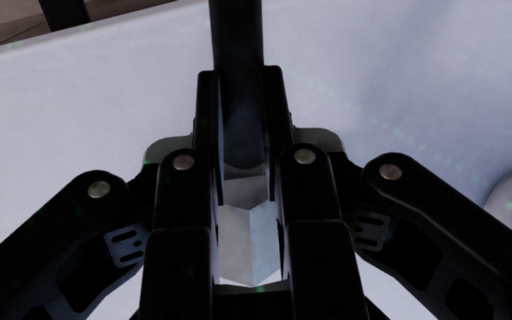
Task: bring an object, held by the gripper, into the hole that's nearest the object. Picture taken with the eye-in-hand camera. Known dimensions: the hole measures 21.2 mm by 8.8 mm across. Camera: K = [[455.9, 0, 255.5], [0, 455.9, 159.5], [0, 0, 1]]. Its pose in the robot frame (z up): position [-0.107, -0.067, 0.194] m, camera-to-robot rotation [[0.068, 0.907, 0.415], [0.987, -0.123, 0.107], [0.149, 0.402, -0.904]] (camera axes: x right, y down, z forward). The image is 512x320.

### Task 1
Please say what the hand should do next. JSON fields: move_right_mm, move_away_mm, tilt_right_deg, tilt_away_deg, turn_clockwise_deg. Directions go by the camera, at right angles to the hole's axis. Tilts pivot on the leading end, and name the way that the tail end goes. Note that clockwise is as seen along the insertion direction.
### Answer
{"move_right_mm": -1.5, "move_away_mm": 1.7, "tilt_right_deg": 0, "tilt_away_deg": 0, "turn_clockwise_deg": -11}
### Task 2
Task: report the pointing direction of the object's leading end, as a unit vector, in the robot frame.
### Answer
[0.97, 0.00, -0.26]
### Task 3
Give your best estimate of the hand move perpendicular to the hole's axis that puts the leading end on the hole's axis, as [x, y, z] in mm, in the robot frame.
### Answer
[-0.4, -1.3, -1.8]
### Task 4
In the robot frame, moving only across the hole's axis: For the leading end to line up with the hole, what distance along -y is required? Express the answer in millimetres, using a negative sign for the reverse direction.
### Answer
1.3
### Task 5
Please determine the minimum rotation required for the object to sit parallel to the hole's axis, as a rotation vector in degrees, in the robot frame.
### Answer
[0, 0, 0]
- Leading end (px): [244, 168]
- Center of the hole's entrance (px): [240, 170]
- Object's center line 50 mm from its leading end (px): [237, 35]
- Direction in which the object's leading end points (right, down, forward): [0.02, 0.78, 0.63]
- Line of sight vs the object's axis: 50 degrees
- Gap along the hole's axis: 2.2 mm
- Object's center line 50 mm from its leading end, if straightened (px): [236, 34]
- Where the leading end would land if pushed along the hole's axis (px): [244, 173]
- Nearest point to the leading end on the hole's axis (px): [240, 165]
